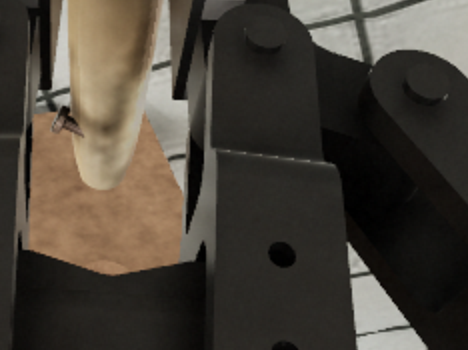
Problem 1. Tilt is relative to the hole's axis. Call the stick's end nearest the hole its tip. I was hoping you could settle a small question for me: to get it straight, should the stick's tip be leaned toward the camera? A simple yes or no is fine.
Yes

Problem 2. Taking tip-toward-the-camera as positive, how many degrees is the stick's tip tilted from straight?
-2 degrees

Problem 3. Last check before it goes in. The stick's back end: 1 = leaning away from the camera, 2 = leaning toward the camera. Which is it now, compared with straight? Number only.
2

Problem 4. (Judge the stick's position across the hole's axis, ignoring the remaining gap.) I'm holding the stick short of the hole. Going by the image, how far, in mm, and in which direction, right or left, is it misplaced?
3.3 mm, left

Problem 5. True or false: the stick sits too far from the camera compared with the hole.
True

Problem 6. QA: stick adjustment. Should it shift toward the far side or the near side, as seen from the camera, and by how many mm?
Near side, 8.5 mm

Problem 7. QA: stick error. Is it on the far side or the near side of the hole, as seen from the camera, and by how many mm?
Far side, 8.5 mm
